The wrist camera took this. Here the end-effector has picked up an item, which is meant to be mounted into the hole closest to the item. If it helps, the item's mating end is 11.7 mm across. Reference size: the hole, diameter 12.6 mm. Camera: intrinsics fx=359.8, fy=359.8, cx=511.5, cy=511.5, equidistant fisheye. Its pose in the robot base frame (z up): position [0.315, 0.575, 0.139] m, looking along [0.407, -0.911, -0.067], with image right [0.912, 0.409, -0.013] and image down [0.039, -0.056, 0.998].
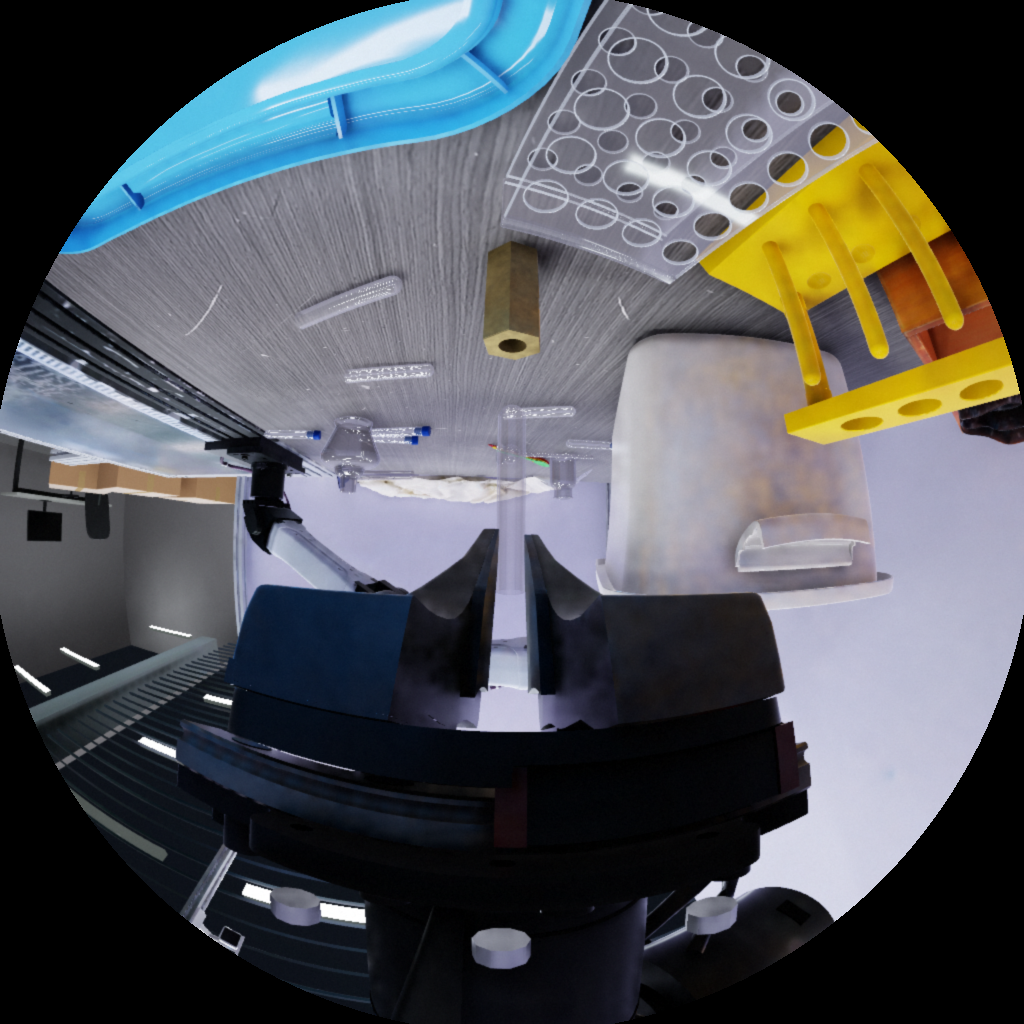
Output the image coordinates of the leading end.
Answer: [512, 405]
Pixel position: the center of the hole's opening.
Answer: [512, 346]
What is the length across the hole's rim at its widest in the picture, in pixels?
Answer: 28 px
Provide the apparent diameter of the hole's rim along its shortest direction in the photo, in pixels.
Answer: 14 px
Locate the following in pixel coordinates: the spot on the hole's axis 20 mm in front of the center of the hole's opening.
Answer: [511, 385]
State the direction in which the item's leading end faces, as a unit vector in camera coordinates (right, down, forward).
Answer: [0.01, -1.00, 0.00]
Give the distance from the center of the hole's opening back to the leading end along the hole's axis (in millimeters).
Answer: 29 mm
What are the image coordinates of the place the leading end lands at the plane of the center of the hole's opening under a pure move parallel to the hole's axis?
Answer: [512, 346]
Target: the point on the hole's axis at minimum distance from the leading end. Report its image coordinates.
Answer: [511, 404]
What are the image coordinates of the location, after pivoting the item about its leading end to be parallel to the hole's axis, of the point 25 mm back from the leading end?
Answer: [511, 462]
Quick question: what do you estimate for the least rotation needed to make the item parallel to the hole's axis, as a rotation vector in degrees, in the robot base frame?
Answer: [-3, -2, 0]
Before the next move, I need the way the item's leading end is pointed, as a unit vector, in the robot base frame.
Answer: [-0.03, 0.06, -1.00]
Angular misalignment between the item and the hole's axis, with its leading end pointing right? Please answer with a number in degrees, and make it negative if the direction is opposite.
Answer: 0
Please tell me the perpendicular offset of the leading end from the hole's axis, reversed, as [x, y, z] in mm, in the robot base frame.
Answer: [-0.4, 0.3, 0.0]
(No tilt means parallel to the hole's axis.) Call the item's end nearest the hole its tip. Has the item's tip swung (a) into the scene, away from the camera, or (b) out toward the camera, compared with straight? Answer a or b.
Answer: b
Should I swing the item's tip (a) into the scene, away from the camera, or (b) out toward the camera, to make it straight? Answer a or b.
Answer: a
